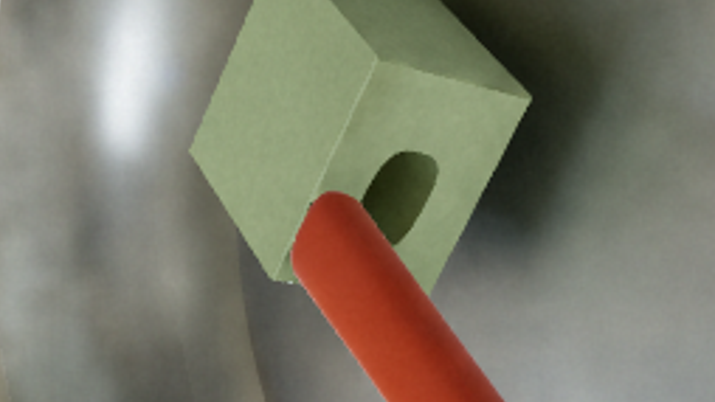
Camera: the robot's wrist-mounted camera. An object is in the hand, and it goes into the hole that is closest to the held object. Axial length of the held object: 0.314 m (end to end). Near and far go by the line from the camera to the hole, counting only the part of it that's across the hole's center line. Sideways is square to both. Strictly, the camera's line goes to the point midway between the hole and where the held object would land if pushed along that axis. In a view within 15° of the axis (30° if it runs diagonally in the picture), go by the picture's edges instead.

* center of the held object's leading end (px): [314, 220]
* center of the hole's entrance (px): [394, 201]
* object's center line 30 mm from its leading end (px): [386, 320]
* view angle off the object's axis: 39°
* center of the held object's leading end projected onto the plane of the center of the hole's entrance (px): [283, 176]
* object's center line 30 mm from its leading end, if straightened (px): [386, 324]
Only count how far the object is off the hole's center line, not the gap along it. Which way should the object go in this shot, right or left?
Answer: It should go right.
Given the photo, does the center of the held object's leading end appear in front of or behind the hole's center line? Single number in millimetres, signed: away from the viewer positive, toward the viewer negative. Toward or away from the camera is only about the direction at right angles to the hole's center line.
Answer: -20
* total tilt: 1°
